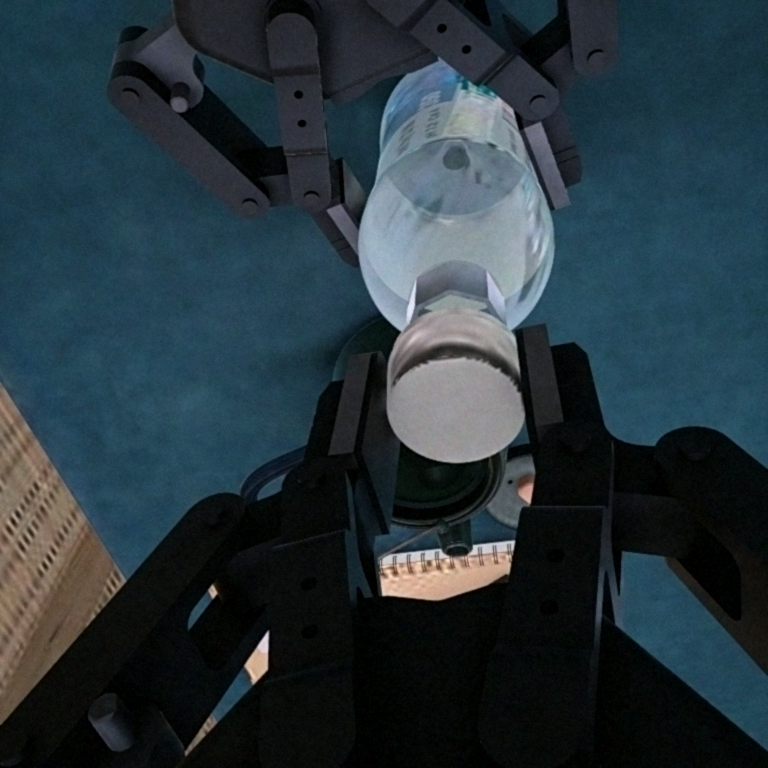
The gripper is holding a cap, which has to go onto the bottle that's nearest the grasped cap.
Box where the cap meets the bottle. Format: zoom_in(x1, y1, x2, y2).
zoom_in(350, 210, 580, 440)
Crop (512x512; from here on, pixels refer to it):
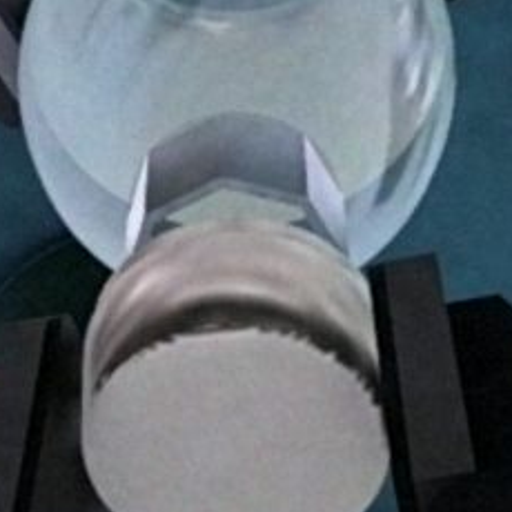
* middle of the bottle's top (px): [234, 276]
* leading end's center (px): [236, 338]
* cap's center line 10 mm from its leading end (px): [236, 395]
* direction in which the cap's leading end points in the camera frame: [0.06, -0.59, 0.80]
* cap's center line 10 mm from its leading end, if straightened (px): [235, 394]
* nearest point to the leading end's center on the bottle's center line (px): [234, 368]
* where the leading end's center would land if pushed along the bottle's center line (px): [236, 247]

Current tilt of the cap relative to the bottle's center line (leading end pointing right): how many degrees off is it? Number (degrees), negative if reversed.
0

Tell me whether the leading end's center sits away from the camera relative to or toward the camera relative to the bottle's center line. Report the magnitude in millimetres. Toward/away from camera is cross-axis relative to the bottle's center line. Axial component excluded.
3.9 mm toward

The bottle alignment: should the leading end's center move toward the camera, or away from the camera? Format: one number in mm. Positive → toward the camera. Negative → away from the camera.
-3.9
